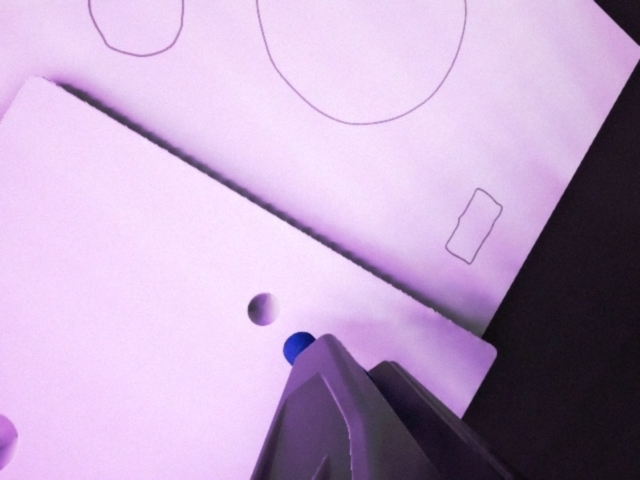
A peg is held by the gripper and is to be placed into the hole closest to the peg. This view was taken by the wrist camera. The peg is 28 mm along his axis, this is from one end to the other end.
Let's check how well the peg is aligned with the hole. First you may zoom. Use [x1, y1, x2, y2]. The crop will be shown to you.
[230, 270, 350, 390]
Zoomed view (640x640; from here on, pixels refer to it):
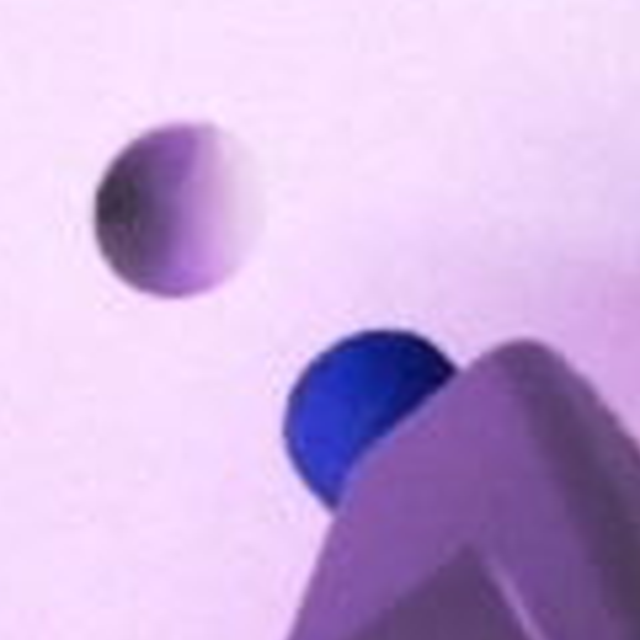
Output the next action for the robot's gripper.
Shift the peg 1.0 mm left and 1.7 mm toward the top of the picture. Then slide it straight in.
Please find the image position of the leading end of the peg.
[369, 413]
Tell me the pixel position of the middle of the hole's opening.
[184, 210]
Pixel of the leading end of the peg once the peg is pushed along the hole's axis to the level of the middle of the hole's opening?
[203, 241]
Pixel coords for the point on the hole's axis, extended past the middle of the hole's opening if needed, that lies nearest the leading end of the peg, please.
[347, 377]
